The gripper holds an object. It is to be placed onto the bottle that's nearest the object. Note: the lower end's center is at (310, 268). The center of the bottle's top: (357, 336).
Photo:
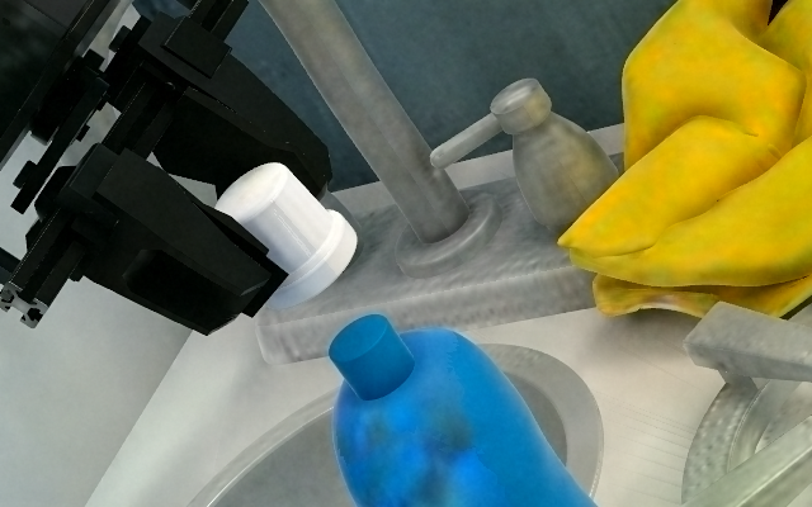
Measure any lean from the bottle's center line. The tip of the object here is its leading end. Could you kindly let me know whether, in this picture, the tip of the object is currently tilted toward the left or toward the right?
The tip is tilted toward the right.

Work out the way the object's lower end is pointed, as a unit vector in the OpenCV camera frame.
[0.56, 0.69, 0.46]

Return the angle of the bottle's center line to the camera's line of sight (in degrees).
62°

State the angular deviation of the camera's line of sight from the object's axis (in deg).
64°

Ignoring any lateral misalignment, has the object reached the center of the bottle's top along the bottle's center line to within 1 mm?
no

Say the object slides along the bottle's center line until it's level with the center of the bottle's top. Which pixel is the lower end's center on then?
(357, 335)
